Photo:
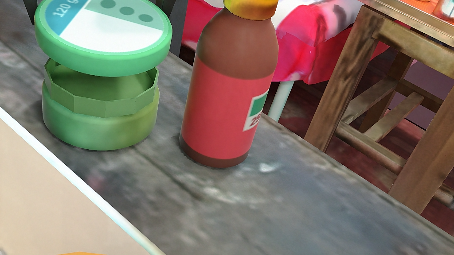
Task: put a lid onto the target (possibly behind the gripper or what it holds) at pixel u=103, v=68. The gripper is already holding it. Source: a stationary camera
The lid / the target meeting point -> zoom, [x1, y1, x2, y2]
[0, 0, 230, 230]
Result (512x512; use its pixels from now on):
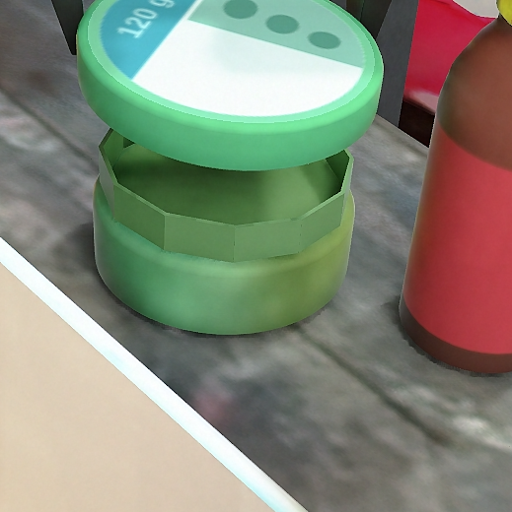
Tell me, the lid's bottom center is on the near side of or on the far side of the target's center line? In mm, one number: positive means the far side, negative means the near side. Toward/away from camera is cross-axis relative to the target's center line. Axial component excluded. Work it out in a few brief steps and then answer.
Bottom at (233, 85), target at (230, 152)
Gap along the axis ≈ 30.0 mm
Pushed straight on, it lands at (228, 166)
Its miss has a component of 14.1 px to the near side
Scale that way ≈ 1.71 px/mm
Offset = 14.1 / 1.71 = 8.2 mm
Answer: -8.2
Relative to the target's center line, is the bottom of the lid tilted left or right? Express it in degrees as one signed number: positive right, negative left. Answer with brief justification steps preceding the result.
Bottom at (233, 85)
10 mm back along its center line: (235, 57)
If it were straight, that would be at (234, 56)
The difference has a component of 0.6 px right
At about 3.43 px/mm, that's 0.6 / 3.43 = 0.2 mm
Its back end leans asin(0.2 / 10) = 1° that way, so its bottom points left
Answer: -1
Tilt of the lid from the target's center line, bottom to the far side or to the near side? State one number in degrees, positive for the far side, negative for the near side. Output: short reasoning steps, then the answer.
If it were straight, the lid would be seen about 60° from end-on
It's seen about 57° from end-on
Its back end leans 60 - 57 = 3° to the near side, so its bottom points to the far side
Answer: 3
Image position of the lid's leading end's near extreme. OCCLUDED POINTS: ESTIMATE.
(228, 173)
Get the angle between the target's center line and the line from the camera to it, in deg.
56
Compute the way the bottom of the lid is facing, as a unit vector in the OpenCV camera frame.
[-0.23, 0.72, 0.65]
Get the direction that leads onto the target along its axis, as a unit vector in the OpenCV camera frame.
[-0.20, 0.76, 0.62]
